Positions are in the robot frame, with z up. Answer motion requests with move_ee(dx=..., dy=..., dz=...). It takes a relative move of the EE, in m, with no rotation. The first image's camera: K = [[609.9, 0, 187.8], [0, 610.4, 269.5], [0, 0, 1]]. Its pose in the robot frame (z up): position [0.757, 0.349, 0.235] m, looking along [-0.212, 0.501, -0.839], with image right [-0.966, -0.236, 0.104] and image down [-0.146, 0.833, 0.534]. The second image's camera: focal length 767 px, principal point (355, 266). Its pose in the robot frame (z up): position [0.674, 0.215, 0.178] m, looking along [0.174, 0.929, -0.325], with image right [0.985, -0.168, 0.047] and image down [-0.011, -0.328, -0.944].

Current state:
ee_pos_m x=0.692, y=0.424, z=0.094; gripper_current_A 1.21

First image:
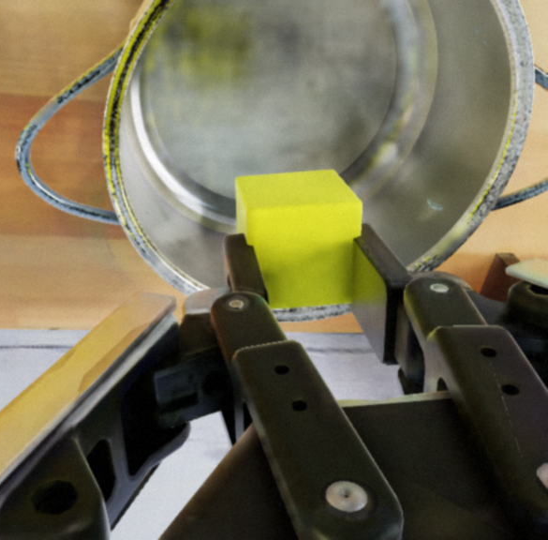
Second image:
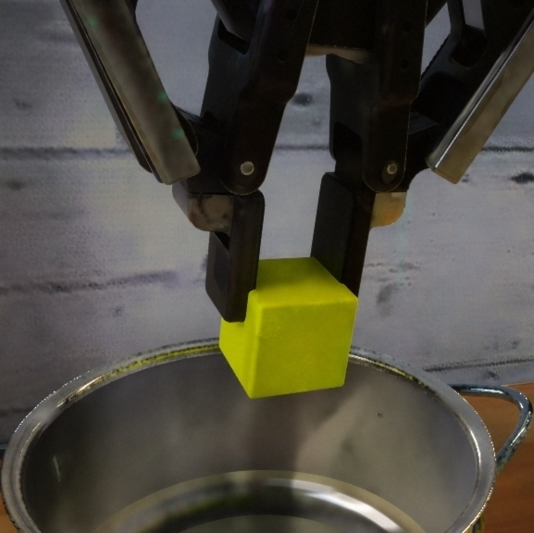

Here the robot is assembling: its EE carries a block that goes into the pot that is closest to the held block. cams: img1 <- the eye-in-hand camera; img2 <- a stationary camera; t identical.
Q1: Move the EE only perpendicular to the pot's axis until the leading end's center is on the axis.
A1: move_ee(dx=-0.007, dy=-0.020, dz=0.000)
